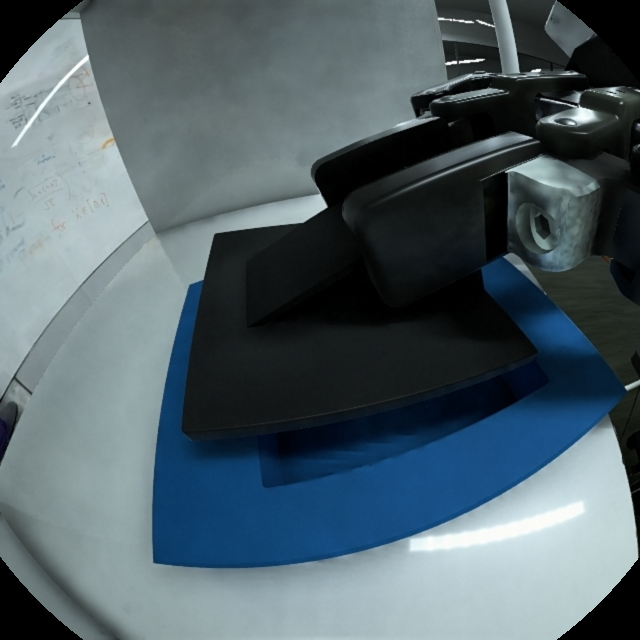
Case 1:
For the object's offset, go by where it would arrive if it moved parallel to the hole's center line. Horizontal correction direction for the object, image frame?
right
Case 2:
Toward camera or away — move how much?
2 mm toward the camera.
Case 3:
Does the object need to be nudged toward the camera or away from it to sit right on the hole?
Toward it
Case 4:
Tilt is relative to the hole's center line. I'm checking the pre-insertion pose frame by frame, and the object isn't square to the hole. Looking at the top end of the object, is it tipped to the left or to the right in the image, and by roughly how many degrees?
To the right, about 10.1°
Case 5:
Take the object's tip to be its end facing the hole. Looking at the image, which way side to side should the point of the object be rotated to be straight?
Right
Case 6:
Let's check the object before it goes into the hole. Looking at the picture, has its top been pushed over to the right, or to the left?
Right
